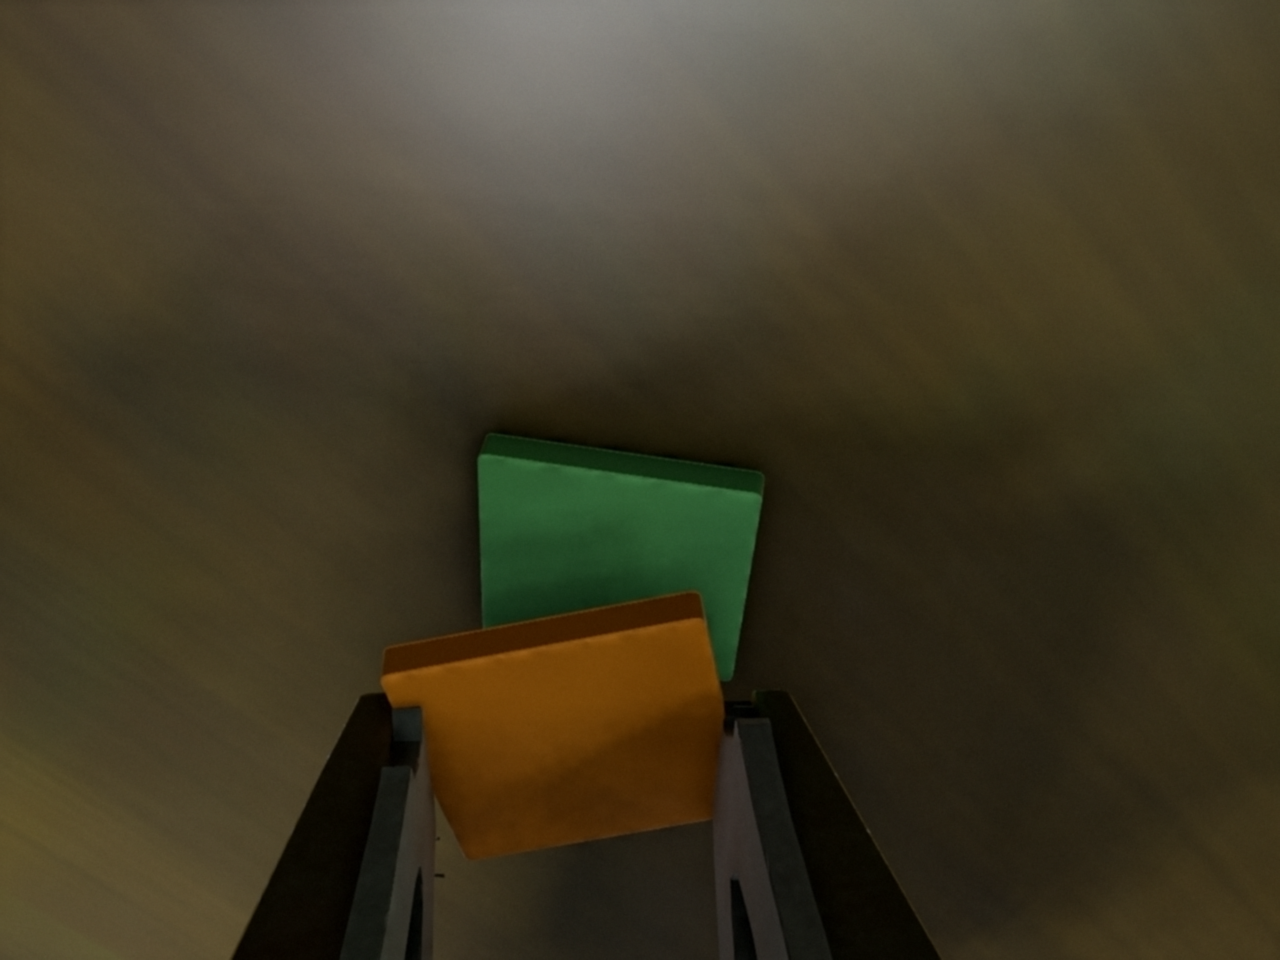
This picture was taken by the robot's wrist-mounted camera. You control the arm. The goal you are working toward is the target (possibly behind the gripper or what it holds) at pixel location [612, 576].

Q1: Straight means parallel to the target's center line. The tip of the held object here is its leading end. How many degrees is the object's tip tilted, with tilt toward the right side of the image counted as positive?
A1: -12°

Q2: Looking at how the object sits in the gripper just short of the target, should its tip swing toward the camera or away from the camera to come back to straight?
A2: Its tip should swing 4° toward the camera.

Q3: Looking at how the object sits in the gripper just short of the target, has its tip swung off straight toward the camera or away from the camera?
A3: Its tip has swung 4° away from the camera.

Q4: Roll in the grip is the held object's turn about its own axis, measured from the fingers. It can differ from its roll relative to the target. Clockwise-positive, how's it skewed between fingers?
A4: -13°

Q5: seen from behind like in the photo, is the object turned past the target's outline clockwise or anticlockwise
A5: anticlockwise
